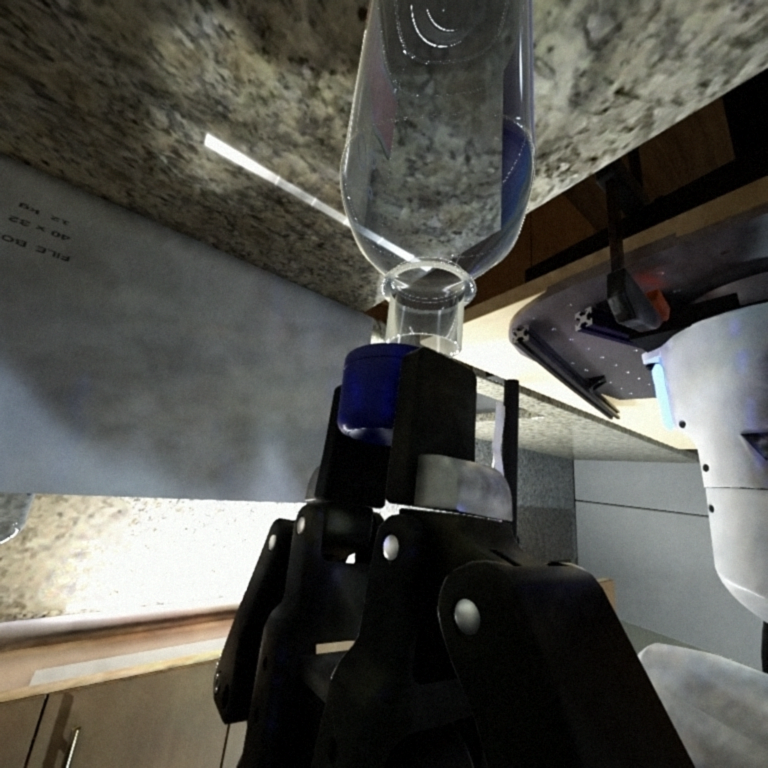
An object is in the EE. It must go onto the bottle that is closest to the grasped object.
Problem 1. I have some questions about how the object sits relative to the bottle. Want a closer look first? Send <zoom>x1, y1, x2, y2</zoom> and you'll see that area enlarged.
<zoom>250, 250, 510, 510</zoom>
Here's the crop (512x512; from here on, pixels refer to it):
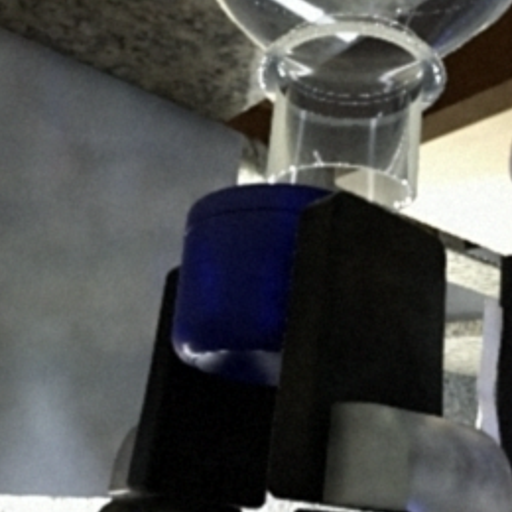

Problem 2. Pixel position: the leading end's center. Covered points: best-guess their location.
[285, 228]

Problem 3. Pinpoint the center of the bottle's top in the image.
[340, 192]

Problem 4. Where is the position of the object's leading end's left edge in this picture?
[188, 221]

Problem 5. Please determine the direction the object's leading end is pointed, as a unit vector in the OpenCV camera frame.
[0.09, -0.93, 0.36]

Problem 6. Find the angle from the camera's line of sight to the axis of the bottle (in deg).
68 degrees

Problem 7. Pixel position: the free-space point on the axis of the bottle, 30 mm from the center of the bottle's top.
[325, 372]

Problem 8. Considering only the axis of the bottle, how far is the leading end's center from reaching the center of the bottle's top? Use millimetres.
9 mm

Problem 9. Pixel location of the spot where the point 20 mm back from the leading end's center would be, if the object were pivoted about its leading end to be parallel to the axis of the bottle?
[272, 356]

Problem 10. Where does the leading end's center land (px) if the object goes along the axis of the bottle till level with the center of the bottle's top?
[290, 173]

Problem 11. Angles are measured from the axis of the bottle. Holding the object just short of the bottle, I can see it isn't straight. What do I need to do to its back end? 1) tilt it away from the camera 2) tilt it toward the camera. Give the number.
1

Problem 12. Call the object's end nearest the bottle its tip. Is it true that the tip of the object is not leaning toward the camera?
Yes

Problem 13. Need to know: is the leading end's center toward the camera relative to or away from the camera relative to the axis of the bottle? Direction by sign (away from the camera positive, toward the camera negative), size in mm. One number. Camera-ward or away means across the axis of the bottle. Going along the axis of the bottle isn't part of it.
-6
